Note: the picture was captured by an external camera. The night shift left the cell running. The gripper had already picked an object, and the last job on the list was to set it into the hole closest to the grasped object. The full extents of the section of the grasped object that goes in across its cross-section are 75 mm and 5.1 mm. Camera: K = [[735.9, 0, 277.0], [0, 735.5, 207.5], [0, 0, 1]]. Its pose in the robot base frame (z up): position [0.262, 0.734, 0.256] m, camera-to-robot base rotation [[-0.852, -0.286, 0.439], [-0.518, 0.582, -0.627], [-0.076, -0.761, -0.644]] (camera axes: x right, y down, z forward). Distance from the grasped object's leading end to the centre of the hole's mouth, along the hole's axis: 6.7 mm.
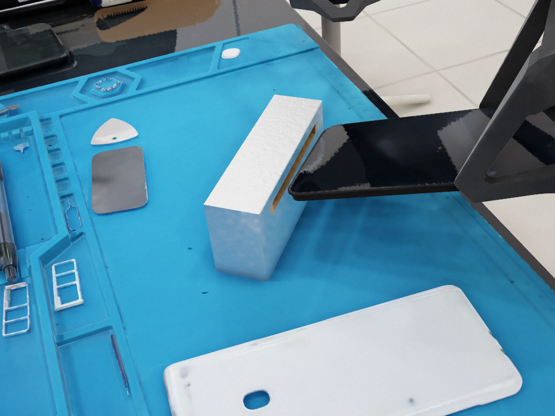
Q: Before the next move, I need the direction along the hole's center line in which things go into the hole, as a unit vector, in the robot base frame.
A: [0.98, 0.20, 0.00]
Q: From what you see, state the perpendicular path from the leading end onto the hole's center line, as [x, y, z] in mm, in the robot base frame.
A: [-0.1, 0.4, -3.7]
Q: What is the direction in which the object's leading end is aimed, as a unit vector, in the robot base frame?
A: [0.94, 0.19, -0.27]
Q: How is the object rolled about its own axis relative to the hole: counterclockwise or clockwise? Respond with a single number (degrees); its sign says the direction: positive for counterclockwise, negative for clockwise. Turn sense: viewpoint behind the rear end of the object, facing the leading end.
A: -4
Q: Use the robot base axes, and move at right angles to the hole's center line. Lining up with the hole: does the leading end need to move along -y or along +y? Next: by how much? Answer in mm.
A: 0 mm
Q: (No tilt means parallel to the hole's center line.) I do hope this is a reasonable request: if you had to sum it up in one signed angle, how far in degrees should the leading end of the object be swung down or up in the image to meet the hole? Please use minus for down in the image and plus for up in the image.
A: +12°
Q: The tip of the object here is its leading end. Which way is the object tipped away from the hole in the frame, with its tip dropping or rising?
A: dropping
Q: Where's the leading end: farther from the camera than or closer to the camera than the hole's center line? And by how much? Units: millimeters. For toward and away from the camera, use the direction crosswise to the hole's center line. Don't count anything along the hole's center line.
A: Closer, 2 mm
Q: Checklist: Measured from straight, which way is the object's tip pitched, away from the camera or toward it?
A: The tip is pitched 10° away from the camera.
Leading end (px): (306, 161)
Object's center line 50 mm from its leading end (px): (390, 154)
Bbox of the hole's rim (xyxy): [272, 123, 315, 211]
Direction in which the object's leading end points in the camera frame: [-0.88, 0.04, 0.47]
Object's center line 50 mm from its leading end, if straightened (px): (393, 174)
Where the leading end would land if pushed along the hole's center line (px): (295, 159)
